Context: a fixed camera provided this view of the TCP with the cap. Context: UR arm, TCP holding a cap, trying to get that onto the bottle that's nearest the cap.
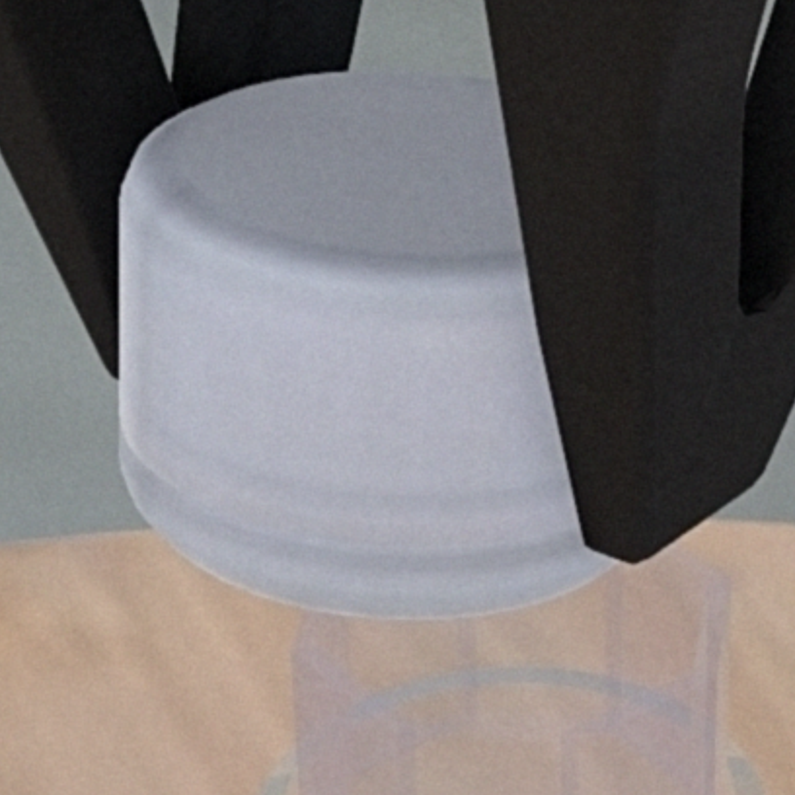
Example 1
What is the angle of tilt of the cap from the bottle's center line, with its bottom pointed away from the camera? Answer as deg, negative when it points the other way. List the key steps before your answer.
Bottom at [395, 501]
20 mm back along its center line: [410, 187]
If it were straight, that would be at [383, 201]
The difference has a component of 15.5 px further from the camera
At about 8.3 px/mm, that's 15.5 / 8.3 = 1.9 mm
Its rear end leans asin(1.9 / 20) = 5° that way, so its bottom points nearer to the camera
=> -5
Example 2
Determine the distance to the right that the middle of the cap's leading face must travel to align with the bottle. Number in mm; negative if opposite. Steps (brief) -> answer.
Bottom at [395, 501], bottle at [513, 613]
Gap along the axis ≈ 7.6 mm
Pushed straight on, it lands at [399, 606]
Its miss has a component of 113.9 px to the left
Scale that way ≈ 16.65 px/mm
Offset = 113.9 / 16.65 = 6.8 mm
=> 6.8
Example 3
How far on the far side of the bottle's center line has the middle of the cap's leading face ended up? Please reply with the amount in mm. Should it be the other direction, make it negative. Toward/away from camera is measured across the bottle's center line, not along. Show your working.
Bottom at [395, 501], bottle at [513, 613]
Gap along the axis ≈ 7.6 mm
Pushed straight on, it lands at [399, 606]
Its miss has a component of 9.9 px further from the camera
Scale that way ≈ 9.44 px/mm
Offset = 9.9 / 9.44 = 1.0 mm
=> 1.0
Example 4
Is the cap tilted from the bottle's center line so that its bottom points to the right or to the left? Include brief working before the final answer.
Bottom at [395, 501]
20 mm back along its center line: [410, 187]
If it were straight, that would be at [383, 201]
The difference has a component of 26.9 px to the right
At about 17.79 px/mm, that's 26.9 / 17.79 = 1.5 mm
Its rear end leans asin(1.5 / 20) = 4° that way, so its bottom points to the left
=> left
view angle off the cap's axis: 63°
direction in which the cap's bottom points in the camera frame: [-0.06, 0.89, 0.45]
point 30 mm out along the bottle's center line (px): [505, 167]
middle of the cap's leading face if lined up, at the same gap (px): [511, 507]
